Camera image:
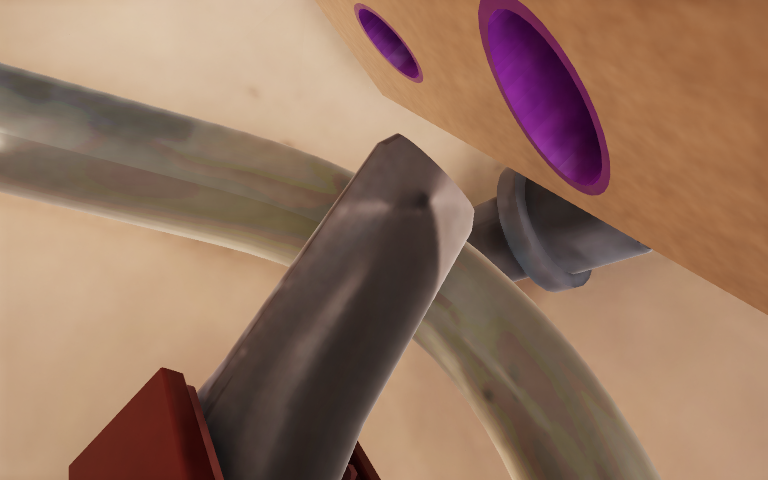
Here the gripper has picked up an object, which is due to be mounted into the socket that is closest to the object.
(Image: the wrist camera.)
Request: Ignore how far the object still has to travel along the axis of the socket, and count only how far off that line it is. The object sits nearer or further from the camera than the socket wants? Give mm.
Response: Further, 15.7 mm.

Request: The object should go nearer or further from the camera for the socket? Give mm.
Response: Nearer, 15.7 mm.

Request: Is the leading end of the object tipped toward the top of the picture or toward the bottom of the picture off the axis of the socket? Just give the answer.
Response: Up

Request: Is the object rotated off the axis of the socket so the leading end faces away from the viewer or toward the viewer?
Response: Away
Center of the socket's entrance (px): [546, 109]
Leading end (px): [438, 176]
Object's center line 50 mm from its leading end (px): [286, 415]
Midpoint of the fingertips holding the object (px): [233, 446]
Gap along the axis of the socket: 1.62 cm
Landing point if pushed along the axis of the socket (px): [501, 114]
